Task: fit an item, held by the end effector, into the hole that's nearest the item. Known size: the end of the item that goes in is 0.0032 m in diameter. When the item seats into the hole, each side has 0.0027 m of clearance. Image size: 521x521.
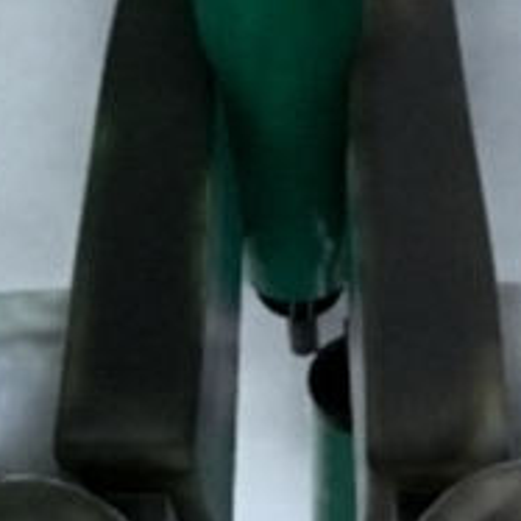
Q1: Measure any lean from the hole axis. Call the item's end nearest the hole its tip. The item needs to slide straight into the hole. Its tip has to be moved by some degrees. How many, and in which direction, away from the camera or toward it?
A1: 10 degrees, toward the camera.
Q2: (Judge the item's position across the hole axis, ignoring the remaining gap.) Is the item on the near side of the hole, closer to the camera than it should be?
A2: No
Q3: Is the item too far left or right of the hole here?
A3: left
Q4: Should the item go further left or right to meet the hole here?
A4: right
